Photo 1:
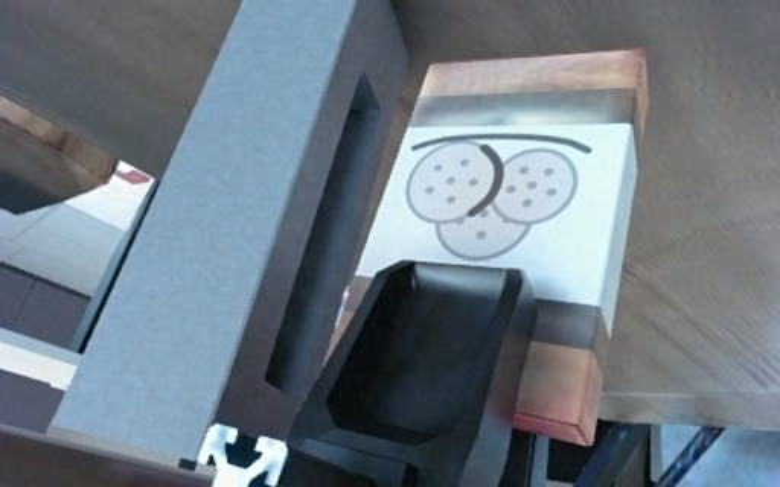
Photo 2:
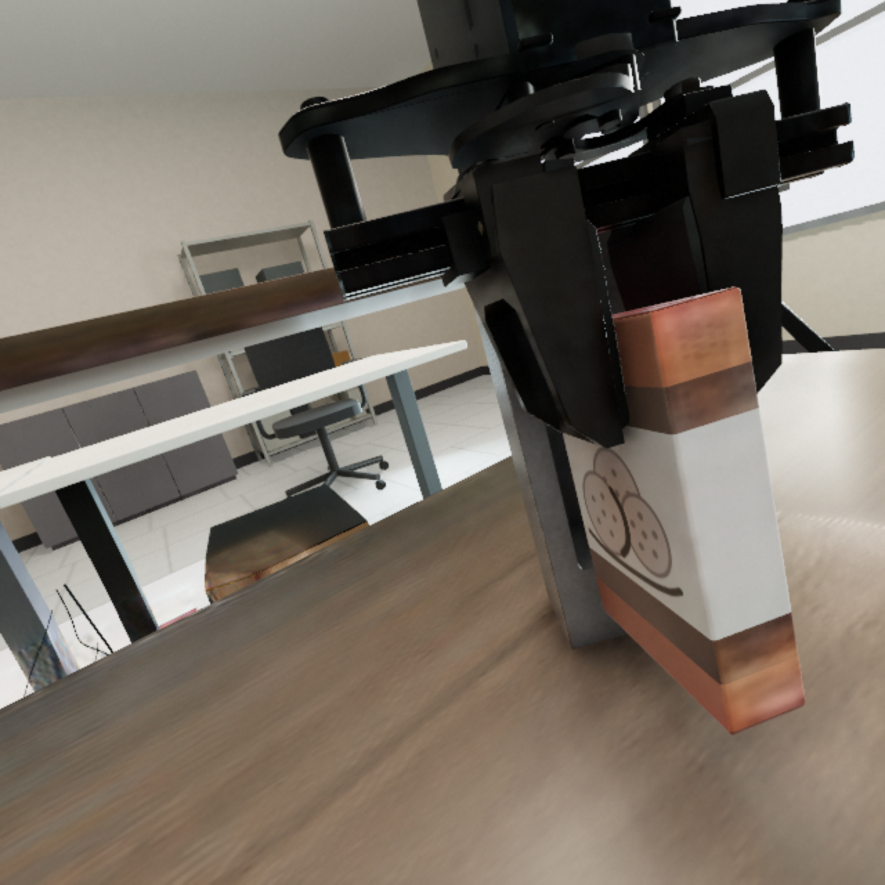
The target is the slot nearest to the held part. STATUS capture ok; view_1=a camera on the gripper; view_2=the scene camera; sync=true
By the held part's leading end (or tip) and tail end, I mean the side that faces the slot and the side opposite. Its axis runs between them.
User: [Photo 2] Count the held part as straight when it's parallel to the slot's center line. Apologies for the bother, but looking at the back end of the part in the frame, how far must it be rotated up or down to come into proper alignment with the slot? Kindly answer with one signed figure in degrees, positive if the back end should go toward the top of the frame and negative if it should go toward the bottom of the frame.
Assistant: -6°
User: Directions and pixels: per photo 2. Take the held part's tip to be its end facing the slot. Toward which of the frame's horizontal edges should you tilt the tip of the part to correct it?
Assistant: Toward the top edge
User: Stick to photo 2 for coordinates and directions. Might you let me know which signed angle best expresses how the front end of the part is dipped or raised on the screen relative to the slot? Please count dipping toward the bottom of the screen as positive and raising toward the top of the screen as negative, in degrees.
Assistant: +6°
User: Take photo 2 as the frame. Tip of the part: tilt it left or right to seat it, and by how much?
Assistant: Right by 7°
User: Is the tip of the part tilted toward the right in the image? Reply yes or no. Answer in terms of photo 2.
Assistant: no
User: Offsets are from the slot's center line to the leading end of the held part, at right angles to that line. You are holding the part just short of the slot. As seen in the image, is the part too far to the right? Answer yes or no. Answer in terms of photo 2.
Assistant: Yes
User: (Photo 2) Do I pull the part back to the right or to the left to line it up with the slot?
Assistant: left
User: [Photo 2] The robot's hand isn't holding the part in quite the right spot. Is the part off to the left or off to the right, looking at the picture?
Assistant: It's off to the right.
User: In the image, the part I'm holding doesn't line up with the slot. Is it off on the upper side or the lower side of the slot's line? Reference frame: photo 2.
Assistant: lower
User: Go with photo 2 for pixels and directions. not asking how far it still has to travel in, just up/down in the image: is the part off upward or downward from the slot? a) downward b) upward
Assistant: a
